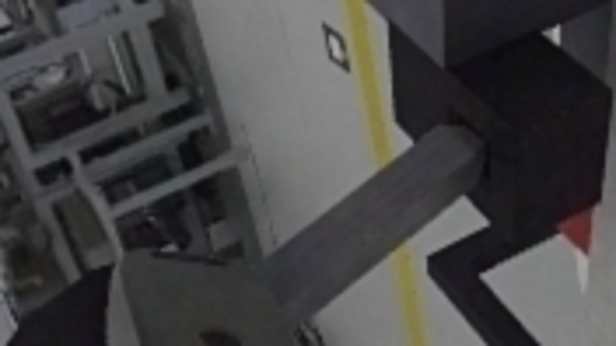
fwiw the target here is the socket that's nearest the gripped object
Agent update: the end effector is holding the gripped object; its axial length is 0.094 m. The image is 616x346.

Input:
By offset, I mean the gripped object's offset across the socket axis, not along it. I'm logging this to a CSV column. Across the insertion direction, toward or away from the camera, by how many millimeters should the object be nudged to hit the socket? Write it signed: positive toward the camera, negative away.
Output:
-9.3
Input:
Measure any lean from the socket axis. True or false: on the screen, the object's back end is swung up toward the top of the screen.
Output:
False
